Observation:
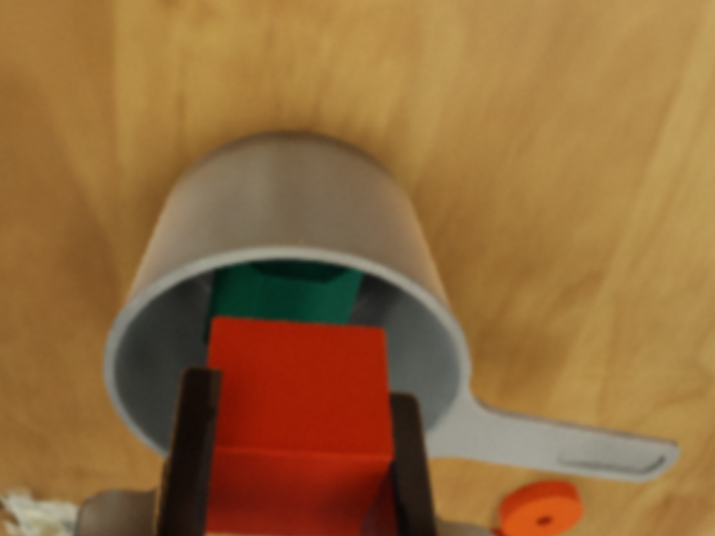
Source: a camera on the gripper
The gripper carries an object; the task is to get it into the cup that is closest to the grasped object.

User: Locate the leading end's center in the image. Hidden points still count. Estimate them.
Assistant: (293, 368)
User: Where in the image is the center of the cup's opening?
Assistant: (286, 392)
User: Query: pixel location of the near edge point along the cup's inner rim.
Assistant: (287, 259)
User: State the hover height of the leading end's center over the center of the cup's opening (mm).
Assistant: 10.9
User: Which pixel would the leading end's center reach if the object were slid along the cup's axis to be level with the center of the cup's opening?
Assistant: (293, 331)
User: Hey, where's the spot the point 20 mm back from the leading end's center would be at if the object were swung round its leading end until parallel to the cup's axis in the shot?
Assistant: (292, 446)
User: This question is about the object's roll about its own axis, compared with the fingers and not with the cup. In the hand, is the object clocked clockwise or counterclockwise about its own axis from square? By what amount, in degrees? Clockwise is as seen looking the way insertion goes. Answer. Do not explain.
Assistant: 5.5° counterclockwise
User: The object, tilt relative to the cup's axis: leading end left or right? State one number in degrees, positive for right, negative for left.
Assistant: +0.5
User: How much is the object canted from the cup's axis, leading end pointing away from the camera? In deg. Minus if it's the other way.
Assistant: +0.6
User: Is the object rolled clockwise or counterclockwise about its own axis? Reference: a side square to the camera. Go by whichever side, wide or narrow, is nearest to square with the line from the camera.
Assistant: clockwise
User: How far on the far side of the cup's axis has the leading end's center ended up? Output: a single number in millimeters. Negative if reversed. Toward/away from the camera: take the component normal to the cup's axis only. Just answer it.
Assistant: -20.2
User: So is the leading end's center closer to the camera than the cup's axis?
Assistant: yes
